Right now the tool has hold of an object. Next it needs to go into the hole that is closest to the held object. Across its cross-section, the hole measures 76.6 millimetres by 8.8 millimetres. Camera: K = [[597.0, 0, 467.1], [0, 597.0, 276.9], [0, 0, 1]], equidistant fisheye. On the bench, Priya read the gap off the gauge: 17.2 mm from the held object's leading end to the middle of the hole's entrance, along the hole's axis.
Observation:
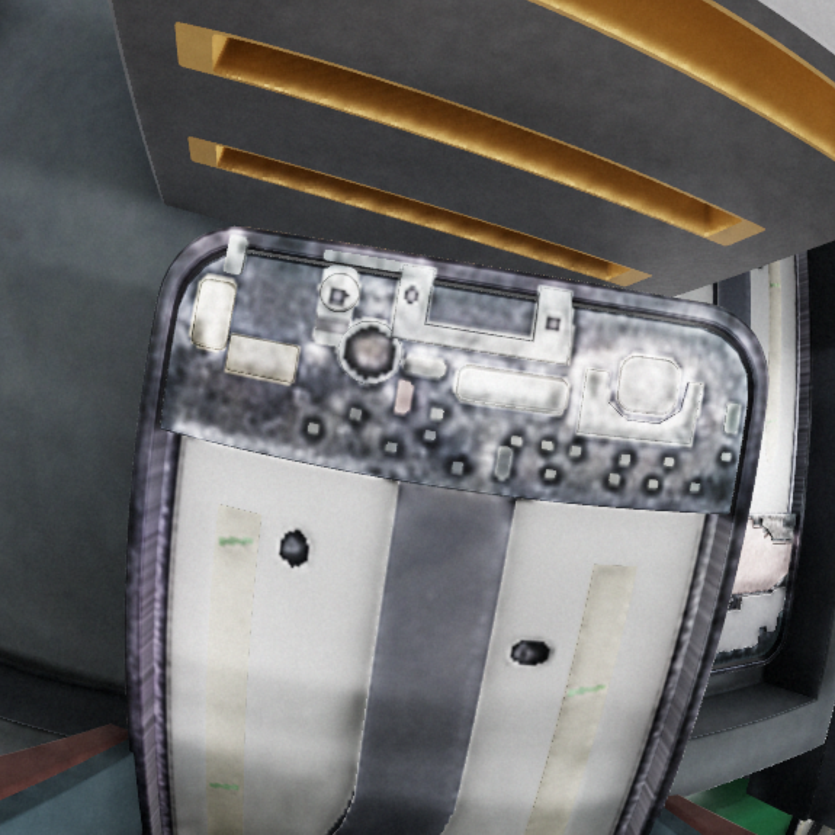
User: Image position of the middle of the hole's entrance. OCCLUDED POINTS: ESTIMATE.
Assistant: (504, 142)
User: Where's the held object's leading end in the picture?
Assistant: (481, 269)
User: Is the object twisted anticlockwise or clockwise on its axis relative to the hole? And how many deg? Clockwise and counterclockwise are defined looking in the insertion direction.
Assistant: anticlockwise, 16°
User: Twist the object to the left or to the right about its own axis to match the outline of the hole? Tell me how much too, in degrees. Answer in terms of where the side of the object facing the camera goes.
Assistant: right, 16°
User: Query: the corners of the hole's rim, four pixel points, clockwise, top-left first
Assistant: (212, 31), (745, 220), (707, 237), (212, 72)
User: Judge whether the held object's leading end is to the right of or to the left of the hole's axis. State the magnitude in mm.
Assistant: left, 0.3 mm
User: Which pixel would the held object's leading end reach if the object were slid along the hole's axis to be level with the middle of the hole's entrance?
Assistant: (501, 144)
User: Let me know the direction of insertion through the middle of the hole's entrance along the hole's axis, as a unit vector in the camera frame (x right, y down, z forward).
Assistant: [0.16, -0.94, 0.31]
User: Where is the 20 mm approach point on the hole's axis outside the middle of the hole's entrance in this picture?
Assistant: (480, 290)
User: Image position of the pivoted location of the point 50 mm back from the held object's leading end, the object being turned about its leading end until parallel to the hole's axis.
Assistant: (410, 692)
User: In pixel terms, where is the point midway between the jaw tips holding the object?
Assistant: (388, 826)
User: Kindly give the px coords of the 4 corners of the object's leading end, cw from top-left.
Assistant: (207, 219), (747, 308), (720, 313), (227, 232)
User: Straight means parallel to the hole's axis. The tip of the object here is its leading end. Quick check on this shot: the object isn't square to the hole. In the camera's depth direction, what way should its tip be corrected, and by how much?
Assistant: Away from the camera, 9°
